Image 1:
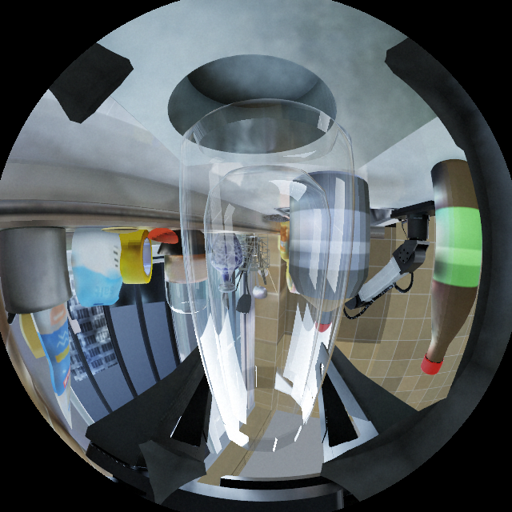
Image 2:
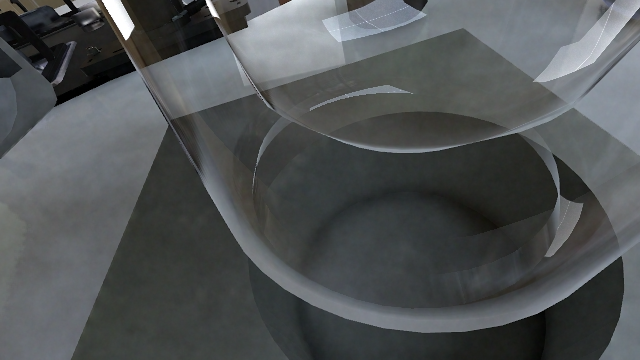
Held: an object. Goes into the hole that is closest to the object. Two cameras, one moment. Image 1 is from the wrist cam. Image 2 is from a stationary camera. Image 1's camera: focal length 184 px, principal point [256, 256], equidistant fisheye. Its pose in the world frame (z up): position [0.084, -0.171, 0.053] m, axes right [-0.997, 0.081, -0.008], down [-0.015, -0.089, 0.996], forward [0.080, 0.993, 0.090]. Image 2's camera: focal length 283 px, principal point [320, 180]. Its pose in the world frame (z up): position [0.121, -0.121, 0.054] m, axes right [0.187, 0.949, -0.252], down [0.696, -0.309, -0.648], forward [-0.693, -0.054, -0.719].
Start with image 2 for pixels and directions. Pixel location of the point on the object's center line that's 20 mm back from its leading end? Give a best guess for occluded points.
[401, 53]
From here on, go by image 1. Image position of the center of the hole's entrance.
[251, 119]
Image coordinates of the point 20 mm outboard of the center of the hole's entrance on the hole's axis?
[251, 165]
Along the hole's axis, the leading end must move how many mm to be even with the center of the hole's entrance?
8.0 mm
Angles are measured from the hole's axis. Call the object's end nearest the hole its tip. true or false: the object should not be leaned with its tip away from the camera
false
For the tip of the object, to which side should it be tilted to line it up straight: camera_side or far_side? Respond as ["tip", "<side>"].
["tip", "far_side"]
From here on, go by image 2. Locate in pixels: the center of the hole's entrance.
[400, 212]
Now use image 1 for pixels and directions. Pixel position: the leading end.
[266, 136]
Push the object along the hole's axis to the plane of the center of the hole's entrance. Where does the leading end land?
[265, 120]
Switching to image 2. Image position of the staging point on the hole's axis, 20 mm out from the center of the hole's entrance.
[393, 131]
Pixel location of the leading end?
[390, 164]
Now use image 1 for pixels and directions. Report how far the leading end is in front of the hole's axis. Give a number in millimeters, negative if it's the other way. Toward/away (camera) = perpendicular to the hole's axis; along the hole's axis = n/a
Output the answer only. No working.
-0.3
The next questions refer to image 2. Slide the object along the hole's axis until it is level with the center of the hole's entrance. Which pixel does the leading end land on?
[393, 191]
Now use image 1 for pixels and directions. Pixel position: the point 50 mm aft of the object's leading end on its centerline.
[267, 271]
